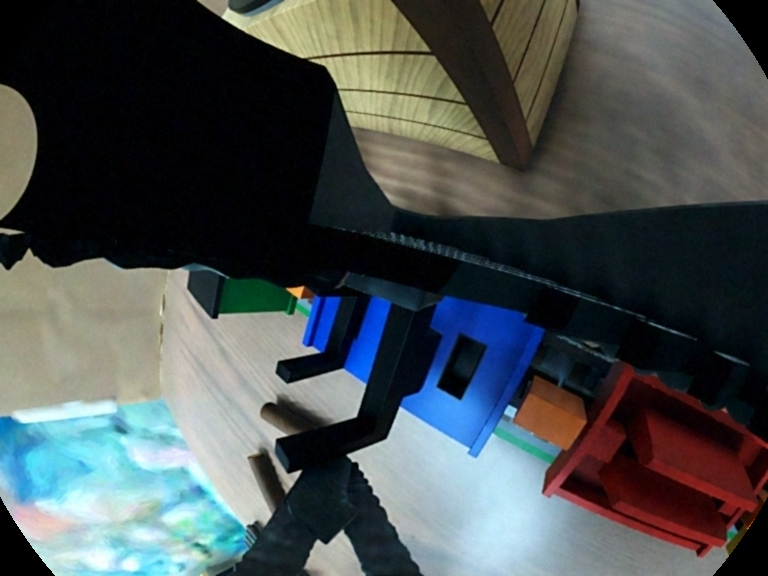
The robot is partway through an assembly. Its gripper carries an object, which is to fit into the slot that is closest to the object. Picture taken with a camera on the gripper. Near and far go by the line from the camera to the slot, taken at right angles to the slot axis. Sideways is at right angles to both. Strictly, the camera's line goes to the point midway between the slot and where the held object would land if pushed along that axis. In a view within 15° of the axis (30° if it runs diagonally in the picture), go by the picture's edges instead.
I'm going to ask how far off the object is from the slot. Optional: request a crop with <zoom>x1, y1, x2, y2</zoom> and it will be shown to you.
<zoom>240, 110, 570, 440</zoom>
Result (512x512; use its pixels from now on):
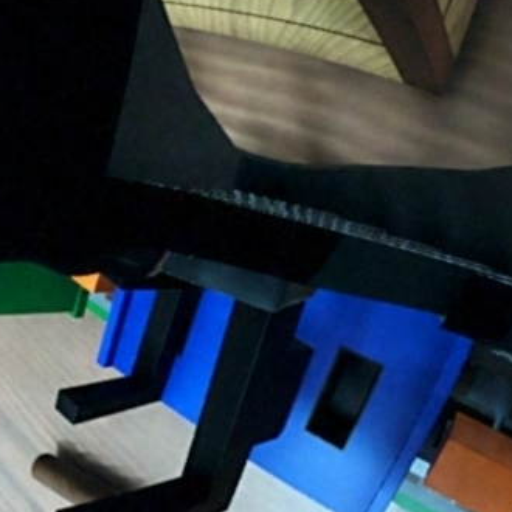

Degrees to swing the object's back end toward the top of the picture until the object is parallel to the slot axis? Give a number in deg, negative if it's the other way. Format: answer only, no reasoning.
-8

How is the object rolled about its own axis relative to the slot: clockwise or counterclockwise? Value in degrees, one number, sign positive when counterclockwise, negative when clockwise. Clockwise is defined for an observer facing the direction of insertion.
0

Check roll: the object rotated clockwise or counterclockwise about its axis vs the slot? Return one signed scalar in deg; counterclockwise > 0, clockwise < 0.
0

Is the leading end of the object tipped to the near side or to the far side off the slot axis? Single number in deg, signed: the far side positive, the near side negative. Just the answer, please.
-12

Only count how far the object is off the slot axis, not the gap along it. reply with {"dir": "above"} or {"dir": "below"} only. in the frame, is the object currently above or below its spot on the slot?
{"dir": "above"}

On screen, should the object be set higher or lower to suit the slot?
lower

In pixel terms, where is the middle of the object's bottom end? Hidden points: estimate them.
(287, 383)

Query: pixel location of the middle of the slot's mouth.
(342, 400)

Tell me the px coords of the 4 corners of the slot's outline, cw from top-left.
(342, 350), (379, 368), (341, 447), (307, 428)

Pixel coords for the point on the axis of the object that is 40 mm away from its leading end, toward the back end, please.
(97, 421)

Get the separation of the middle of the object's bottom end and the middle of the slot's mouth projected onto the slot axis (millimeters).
23.7 mm

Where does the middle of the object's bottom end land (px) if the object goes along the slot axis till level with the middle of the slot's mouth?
(329, 364)

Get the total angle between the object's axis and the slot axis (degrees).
15°
